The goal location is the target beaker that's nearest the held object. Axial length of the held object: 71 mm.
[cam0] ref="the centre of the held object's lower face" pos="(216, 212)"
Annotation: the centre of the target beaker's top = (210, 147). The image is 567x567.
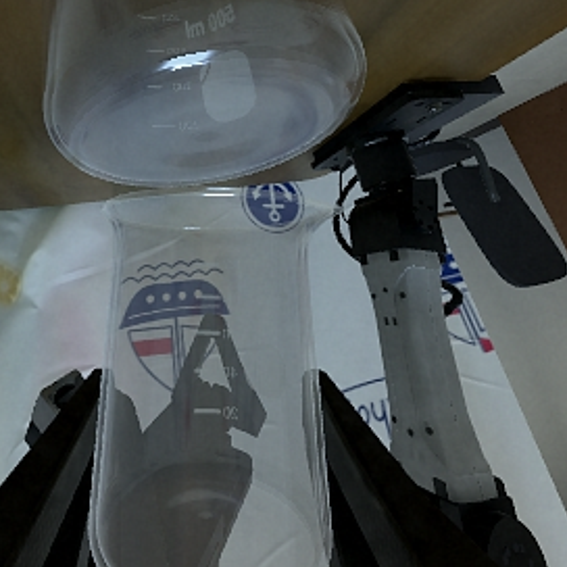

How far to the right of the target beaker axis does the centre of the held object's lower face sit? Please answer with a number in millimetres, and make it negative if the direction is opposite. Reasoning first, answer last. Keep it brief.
Leading end at (216, 212), target beaker at (210, 147)
Gap along the axis ≈ 17.9 mm
Pushed straight on, it lands at (206, 153)
Its miss has a component of 5.7 px to the left
Scale that way ≈ 3.43 px/mm
Offset = 5.7 / 3.43 = 1.7 mm
So: -1.7
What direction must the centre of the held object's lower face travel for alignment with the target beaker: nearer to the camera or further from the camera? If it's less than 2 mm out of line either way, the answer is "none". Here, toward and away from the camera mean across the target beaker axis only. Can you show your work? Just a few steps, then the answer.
Leading end at (216, 212), target beaker at (210, 147)
Gap along the axis ≈ 17.9 mm
Pushed straight on, it lands at (206, 153)
Its miss has a component of 5.4 px further from the camera
Scale that way ≈ 1.28 px/mm
Offset = 5.4 / 1.28 = 4.2 mm
So: nearer
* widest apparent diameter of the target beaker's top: 289 px
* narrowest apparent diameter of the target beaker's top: 119 px
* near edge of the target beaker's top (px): (197, 65)
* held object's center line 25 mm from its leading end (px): (217, 308)
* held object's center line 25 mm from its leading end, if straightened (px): (234, 307)
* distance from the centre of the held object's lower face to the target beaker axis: 4.5 mm
